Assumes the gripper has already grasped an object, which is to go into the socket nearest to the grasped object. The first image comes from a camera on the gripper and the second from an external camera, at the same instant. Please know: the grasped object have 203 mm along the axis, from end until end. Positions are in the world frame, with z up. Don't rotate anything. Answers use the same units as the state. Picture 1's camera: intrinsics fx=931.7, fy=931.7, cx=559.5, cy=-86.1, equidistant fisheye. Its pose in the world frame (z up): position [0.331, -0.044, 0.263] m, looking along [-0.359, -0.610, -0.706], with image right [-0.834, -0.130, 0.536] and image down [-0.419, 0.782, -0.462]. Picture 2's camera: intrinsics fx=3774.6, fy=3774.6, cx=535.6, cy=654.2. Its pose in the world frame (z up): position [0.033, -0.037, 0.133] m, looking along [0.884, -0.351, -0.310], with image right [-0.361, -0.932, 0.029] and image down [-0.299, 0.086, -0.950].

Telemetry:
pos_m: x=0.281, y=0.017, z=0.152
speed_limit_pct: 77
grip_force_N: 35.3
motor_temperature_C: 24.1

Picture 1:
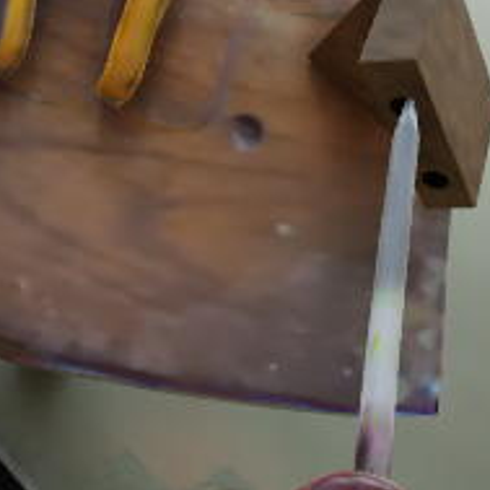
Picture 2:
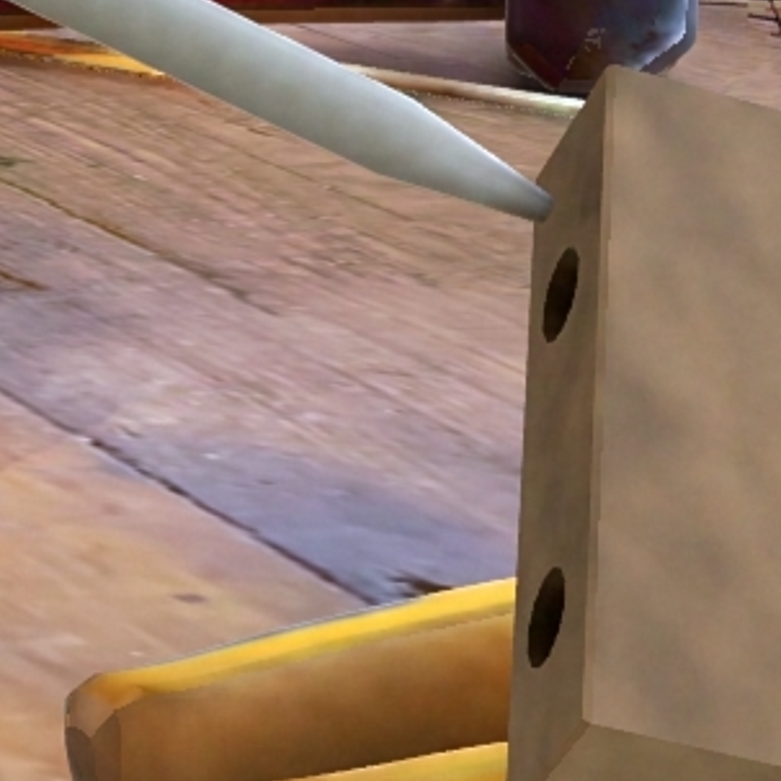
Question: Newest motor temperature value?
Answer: 24.1 C
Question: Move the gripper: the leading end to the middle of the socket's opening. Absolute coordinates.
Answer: x=0.280, y=0.016, z=0.146
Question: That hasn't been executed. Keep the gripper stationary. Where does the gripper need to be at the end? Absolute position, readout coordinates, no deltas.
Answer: x=0.281, y=0.017, z=0.152
